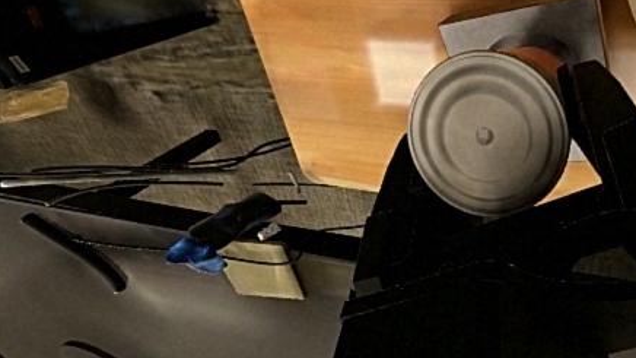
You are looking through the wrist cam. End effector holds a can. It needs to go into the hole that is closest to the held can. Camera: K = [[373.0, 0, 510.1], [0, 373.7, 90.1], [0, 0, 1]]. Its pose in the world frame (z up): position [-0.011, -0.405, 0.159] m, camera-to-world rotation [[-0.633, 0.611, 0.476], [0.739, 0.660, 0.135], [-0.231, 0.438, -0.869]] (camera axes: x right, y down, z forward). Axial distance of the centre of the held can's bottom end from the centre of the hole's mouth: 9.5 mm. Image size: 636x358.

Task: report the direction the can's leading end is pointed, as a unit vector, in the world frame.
[0.22, 0.22, -0.95]
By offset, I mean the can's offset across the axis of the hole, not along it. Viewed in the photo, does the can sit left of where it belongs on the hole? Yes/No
No
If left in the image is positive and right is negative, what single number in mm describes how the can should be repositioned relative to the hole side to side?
+2.1 mm
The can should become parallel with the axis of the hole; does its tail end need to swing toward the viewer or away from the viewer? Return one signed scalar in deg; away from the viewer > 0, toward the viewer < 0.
+16.8
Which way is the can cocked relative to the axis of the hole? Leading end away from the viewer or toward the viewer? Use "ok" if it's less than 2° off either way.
Away
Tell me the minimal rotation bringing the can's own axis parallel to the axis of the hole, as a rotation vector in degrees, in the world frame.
[-13, 13, 0]
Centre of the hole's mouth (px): (530,84)
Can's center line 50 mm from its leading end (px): (495,126)
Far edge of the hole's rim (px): (513,126)
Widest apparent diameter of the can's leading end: 106 px
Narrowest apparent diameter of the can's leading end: 102 px
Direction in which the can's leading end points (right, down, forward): [0.25, -0.13, 0.96]
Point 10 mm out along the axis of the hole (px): (526,95)
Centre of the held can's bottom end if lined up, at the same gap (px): (526,94)
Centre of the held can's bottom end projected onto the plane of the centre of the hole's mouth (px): (534,88)
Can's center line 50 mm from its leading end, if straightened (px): (498,176)
